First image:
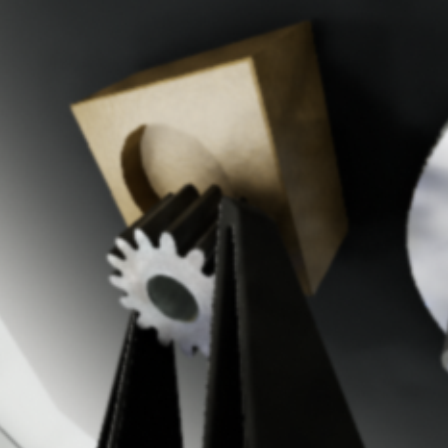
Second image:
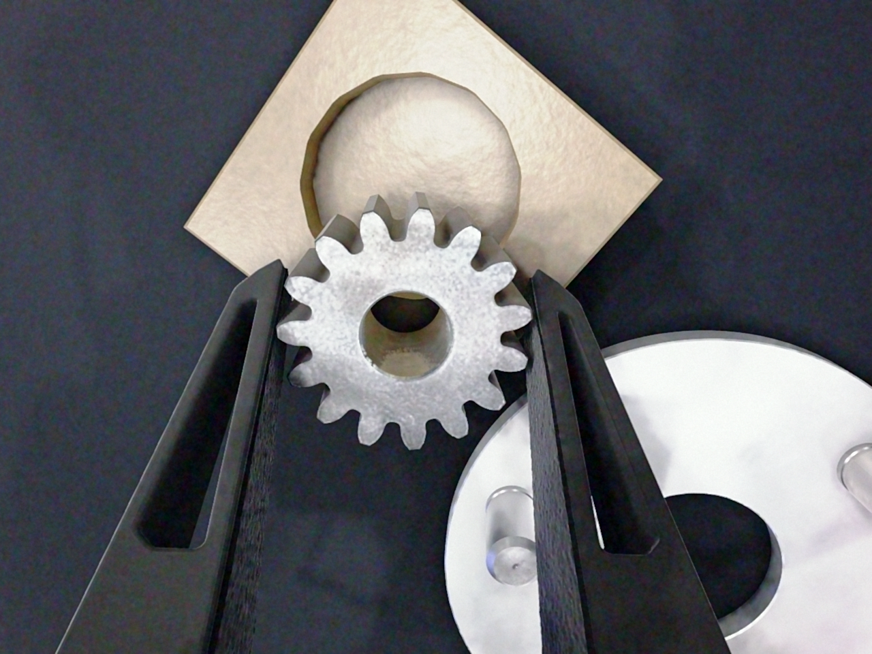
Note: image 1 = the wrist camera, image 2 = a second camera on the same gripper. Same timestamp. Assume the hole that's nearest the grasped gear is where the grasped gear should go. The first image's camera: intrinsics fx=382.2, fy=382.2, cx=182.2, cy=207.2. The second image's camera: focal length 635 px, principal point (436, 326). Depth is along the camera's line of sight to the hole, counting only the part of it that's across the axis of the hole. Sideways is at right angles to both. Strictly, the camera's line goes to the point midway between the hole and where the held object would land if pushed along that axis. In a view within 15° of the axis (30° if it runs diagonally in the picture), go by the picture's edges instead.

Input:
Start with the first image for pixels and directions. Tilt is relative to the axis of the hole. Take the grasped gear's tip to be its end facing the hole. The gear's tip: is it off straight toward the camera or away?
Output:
Away, by 7°.

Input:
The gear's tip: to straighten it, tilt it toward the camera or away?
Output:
Toward, by 7°.

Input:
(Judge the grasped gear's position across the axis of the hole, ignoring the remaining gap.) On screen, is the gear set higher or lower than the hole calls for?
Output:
lower

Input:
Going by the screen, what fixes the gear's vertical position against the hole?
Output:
Bring it higher
